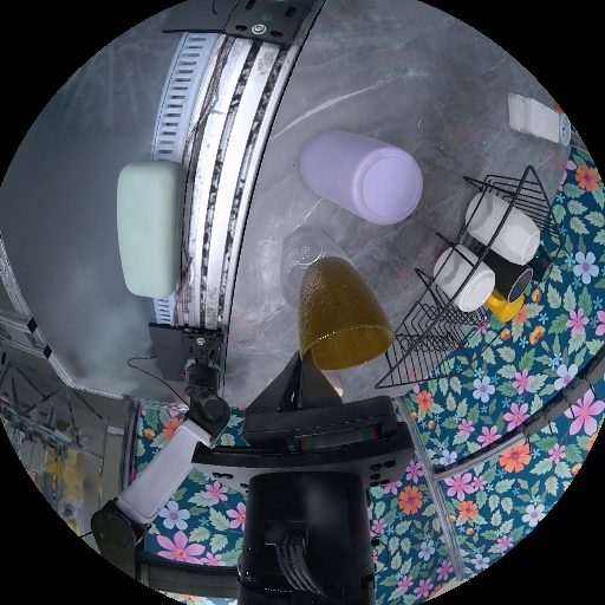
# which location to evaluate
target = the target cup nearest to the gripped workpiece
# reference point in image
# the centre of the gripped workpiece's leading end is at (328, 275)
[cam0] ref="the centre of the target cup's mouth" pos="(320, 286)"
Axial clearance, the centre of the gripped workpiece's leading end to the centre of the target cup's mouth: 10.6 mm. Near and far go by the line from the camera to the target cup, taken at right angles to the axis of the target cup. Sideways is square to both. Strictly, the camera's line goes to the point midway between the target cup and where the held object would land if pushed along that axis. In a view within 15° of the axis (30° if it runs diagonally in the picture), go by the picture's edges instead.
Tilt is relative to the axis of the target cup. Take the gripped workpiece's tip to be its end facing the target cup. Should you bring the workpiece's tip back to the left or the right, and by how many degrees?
The left, 6.4°
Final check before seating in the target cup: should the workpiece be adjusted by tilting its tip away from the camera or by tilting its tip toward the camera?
It should be adjusted by tilting its tip 8.2° away from the camera.
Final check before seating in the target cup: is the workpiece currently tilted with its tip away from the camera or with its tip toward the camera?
It is tilted with its tip 8.2° toward the camera.
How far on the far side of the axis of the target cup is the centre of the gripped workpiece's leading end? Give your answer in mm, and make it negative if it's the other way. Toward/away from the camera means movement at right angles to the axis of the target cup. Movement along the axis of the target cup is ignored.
-18.5
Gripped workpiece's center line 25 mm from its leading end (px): (333, 295)
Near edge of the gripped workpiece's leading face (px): (320, 257)
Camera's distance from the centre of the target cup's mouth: 23.4 cm
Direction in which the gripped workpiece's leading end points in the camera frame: [-0.13, -0.78, 0.61]
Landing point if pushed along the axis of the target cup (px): (325, 269)
